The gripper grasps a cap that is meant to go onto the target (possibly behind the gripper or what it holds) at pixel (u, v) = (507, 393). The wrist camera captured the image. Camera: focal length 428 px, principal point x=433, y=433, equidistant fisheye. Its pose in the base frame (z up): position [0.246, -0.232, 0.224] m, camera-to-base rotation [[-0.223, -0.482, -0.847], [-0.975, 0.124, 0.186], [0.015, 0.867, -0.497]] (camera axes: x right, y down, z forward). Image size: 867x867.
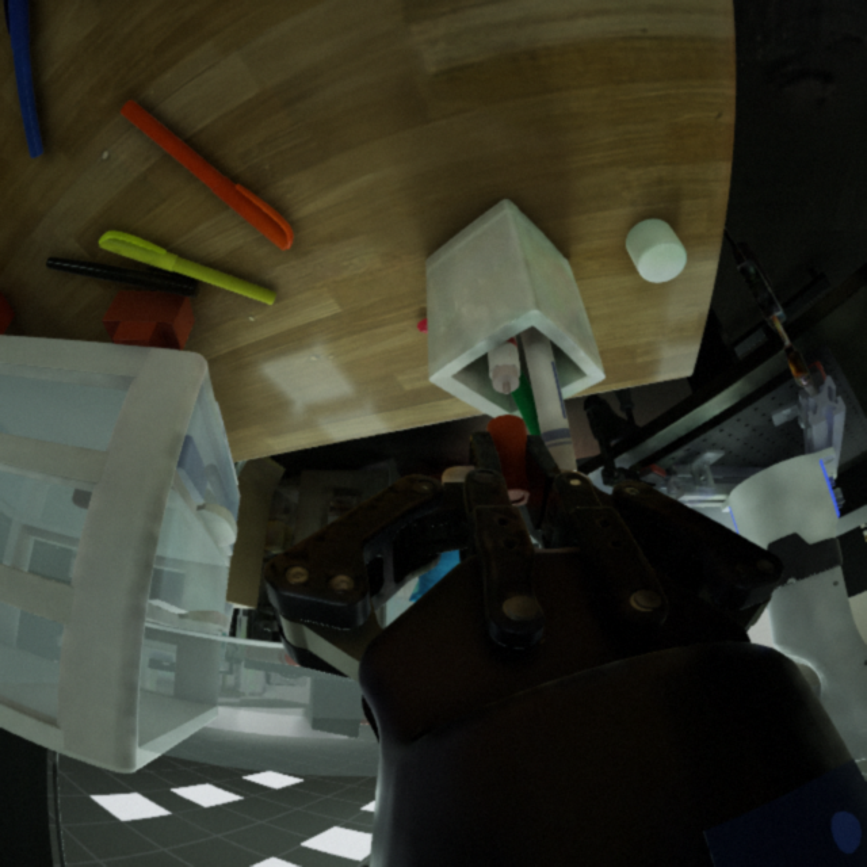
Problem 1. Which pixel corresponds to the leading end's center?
x=506, y=426

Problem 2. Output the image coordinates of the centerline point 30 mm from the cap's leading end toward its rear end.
x=512, y=491

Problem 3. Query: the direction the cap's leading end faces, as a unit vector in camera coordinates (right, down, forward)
[0.02, -0.80, 0.60]

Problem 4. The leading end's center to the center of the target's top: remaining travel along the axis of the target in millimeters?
18.7 mm

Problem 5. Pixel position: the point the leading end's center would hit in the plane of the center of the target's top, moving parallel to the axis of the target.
x=501, y=389

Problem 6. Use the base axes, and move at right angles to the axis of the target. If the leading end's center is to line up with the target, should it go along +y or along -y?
-y

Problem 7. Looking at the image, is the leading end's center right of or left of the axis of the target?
Left

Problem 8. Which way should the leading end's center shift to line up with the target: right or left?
Right

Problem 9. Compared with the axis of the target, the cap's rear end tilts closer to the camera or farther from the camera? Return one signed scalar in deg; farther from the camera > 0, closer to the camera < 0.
-7

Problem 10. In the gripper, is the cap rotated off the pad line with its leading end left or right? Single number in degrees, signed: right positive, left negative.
0

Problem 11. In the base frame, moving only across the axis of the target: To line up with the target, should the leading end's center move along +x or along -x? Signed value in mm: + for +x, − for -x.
-3.6

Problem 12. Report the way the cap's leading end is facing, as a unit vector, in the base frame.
[-0.13, -0.01, -0.99]

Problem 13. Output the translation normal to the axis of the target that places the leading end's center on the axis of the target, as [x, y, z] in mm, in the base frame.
[-3.6, -2.1, 0.0]

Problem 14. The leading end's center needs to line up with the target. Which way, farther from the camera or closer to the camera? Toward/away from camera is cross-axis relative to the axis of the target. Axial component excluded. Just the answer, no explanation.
Farther

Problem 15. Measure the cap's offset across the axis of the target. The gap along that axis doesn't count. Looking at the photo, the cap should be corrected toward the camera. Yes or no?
No
